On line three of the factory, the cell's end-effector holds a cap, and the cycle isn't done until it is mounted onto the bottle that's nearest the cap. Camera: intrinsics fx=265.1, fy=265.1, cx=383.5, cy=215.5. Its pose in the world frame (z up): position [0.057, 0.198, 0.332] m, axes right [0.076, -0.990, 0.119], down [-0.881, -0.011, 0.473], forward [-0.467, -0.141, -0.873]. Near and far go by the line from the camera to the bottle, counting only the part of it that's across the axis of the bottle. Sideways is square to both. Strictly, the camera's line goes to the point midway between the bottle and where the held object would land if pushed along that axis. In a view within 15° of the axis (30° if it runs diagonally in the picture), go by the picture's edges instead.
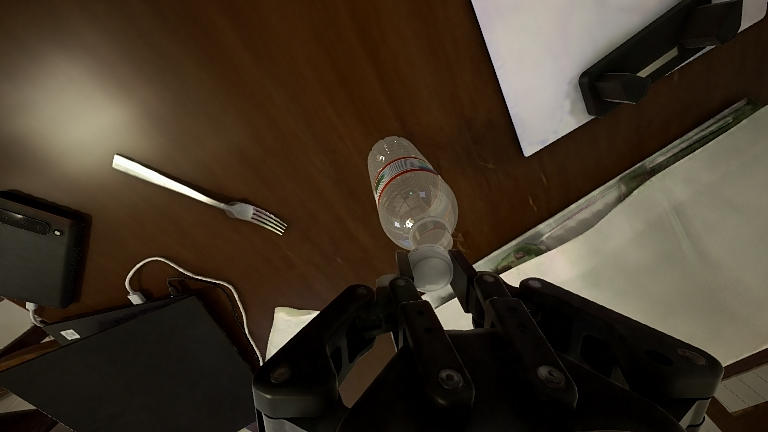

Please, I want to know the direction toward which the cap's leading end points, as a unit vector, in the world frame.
[-0.12, -0.10, -0.99]
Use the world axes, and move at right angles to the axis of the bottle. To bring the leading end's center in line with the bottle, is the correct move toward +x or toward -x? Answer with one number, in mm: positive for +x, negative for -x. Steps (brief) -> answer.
Move to the right ≈ 9.2 mm, along [0.48, -0.88, 0.00]
Move further from the camera ≈ -3.0 mm, along [-0.88, -0.48, 0.00]
x: 9.2 × 0.48 + -3.0 × -0.88 = 7.1 mm
Answer: 7.1
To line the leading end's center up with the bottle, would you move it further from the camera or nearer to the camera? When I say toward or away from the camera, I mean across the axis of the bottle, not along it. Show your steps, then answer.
Leading end at (427, 263), bottle at (434, 245)
Gap along the axis ≈ 10.4 mm
Pushed straight on, it lands at (423, 254)
Its miss has a component of 3.5 px further from the camera
Scale that way ≈ 1.2 px/mm
Offset = 3.5 / 1.2 = 2.9 mm
Answer: nearer
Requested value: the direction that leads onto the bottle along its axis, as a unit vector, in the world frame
[0.00, 0.00, -1.00]
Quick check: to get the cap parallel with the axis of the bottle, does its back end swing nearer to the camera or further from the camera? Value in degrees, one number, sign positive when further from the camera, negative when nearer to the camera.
9
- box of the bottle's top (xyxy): [416, 229, 452, 260]
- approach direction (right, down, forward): [-0.12, -0.47, 0.87]
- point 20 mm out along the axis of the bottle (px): (444, 264)
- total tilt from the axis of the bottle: 9°
